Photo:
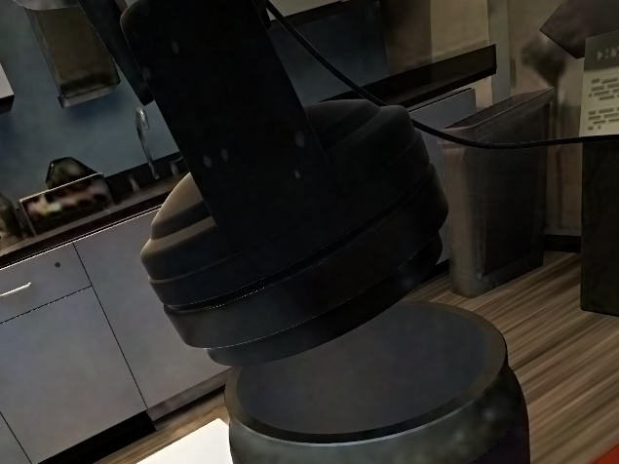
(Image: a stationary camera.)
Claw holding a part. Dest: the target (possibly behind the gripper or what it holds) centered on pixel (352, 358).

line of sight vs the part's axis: 71°
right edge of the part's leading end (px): (437, 234)

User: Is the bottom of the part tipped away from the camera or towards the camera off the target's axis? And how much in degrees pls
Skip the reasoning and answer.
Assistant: towards, 1°

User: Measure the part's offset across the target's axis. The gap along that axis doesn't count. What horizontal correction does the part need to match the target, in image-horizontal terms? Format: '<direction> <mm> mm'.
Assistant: right 6.3 mm

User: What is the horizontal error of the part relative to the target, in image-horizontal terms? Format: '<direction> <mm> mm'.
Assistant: left 6.3 mm
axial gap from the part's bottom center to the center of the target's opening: 20.4 mm
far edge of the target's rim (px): (340, 312)
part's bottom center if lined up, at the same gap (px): (338, 293)
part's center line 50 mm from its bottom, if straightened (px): (268, 97)
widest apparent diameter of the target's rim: 257 px
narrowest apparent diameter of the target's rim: 120 px

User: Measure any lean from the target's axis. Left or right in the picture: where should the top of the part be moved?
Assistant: Right

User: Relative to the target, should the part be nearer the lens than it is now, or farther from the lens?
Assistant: Nearer

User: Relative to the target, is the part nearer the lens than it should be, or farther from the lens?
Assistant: Farther
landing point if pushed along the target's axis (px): (329, 355)
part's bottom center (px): (314, 292)
